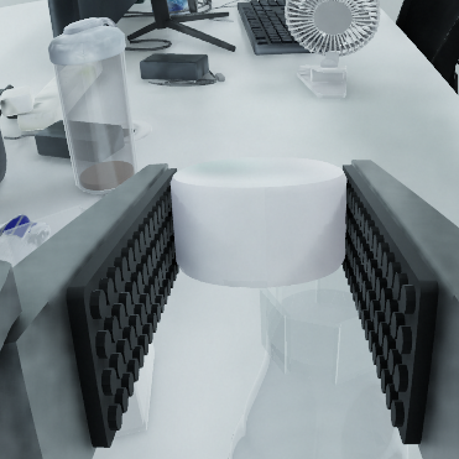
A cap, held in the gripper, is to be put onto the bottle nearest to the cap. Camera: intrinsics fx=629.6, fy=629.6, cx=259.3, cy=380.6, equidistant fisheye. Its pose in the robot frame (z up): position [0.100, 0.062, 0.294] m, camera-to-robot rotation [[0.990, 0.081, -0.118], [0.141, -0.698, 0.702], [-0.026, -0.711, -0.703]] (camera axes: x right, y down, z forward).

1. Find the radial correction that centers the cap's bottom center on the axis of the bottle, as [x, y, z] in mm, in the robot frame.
[13.3, 2.3, 0.0]
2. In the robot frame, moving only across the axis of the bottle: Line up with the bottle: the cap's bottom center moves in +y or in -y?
+y
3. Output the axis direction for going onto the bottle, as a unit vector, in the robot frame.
[0.00, 0.00, -1.00]
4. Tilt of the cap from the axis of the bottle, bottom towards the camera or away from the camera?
towards
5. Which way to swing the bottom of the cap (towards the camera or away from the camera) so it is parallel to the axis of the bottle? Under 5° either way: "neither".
away
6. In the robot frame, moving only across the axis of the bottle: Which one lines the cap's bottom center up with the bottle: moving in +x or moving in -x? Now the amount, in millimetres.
+x, 13.3 mm
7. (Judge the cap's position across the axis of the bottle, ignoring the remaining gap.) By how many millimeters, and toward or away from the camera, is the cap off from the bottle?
1.0 mm toward the camera.
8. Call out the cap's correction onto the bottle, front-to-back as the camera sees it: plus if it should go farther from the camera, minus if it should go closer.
+1.0 mm
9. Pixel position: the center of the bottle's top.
[327, 284]
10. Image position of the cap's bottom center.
[260, 262]
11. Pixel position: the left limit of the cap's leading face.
[178, 264]
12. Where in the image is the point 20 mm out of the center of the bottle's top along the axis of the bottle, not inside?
[331, 198]
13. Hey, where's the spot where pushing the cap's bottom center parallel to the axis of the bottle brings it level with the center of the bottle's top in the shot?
[261, 286]
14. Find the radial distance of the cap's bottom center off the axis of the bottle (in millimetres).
13.5 mm
